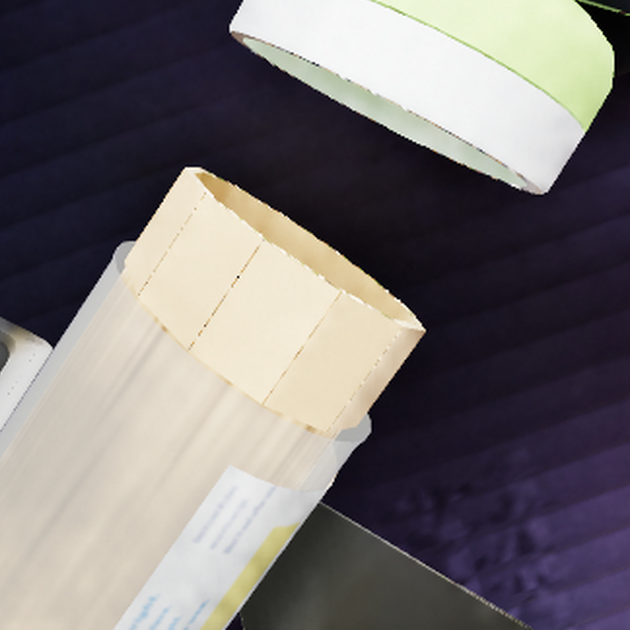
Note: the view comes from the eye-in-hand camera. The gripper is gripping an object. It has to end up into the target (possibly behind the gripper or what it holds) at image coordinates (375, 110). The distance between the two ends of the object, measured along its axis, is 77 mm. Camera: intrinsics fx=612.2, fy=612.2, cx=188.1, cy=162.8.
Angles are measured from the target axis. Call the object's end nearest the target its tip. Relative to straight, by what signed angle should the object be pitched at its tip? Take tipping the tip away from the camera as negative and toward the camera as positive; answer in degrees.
+3.0°
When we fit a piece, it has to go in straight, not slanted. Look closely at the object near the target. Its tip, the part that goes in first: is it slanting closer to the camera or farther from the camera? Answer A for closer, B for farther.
B
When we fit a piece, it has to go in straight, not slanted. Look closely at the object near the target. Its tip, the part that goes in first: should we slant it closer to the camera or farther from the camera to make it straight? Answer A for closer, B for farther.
A
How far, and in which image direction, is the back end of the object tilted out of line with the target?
4.1° to the left
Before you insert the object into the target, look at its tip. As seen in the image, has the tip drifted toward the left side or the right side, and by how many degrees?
The right side, 4.1 degrees
